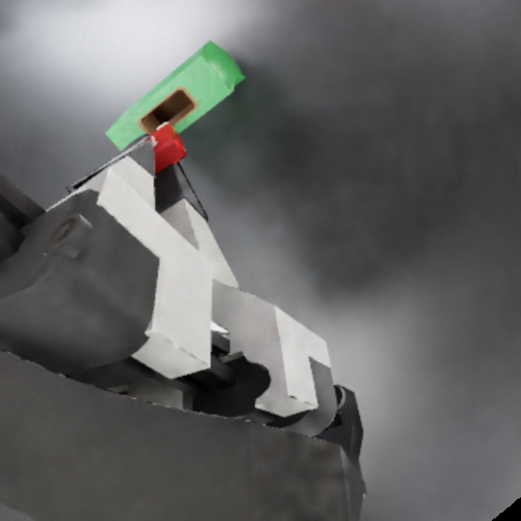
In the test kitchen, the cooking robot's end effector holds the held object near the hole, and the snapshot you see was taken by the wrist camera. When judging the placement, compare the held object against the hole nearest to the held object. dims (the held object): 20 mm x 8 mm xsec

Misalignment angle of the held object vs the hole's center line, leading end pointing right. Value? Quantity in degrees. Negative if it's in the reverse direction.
-19
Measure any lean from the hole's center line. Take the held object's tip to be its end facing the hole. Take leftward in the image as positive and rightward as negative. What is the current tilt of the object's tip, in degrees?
19°
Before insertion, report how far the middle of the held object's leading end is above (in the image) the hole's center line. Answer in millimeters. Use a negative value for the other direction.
-6
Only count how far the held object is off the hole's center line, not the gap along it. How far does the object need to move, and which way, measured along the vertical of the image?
6 mm toward the top
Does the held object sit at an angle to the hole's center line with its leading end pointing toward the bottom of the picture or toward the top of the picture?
Up
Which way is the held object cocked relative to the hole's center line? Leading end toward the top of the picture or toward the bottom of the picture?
Up
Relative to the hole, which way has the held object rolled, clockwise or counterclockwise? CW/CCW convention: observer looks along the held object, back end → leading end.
Clockwise
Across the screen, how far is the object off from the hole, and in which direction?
6 mm to the left
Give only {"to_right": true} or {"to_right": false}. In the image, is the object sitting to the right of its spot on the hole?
{"to_right": false}
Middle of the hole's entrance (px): (167, 114)
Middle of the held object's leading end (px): (148, 133)
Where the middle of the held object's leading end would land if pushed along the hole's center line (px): (152, 127)
